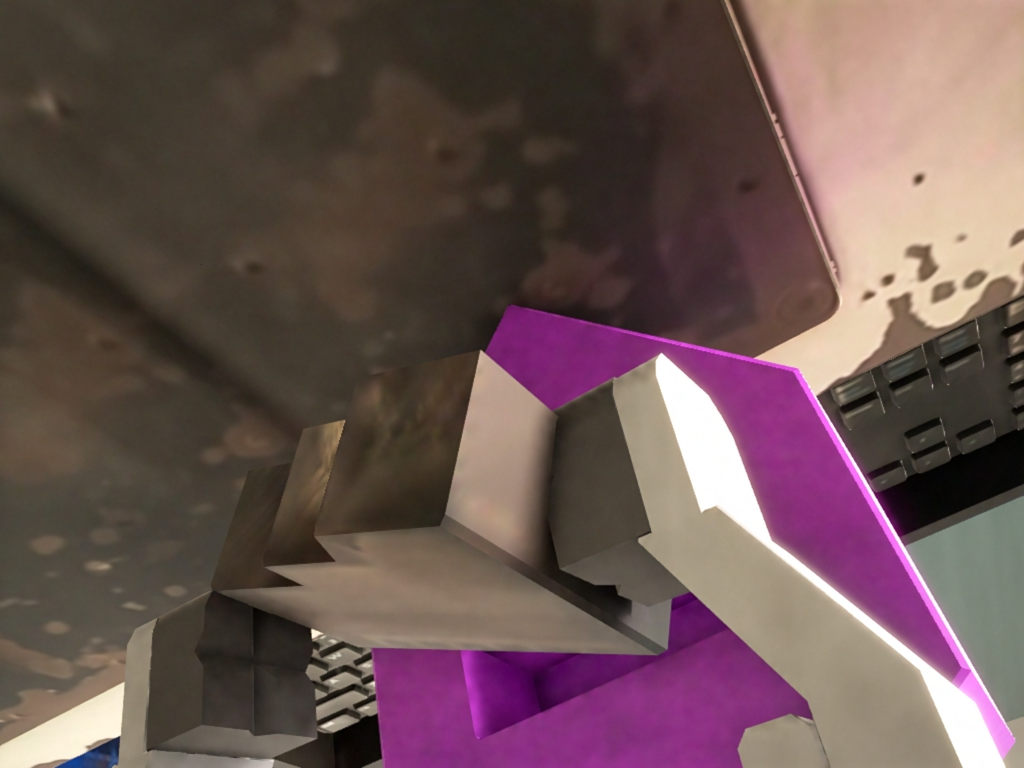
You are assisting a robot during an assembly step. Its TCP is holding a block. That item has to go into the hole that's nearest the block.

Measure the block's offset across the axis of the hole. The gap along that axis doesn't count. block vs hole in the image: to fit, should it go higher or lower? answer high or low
high
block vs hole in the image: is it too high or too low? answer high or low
low
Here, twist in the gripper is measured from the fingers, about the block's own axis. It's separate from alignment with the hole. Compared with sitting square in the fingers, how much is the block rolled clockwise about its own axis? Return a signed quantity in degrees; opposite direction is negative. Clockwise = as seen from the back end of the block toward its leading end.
19.8
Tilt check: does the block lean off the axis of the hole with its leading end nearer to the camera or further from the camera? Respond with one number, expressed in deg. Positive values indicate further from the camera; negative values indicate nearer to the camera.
-2.9
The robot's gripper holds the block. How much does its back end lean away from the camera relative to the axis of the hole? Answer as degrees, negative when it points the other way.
2.9
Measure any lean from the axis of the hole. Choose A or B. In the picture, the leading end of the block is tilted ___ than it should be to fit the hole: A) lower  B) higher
B
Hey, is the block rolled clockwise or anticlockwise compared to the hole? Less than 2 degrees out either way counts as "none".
Clockwise
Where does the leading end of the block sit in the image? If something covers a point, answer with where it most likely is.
(503, 590)
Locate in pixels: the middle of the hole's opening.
(601, 624)
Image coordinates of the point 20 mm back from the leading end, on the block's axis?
(402, 535)
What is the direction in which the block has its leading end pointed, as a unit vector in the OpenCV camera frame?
[0.58, 0.47, 0.67]
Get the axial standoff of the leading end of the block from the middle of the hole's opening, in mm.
25.7 mm
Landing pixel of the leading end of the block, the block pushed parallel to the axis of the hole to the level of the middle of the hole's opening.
(594, 644)
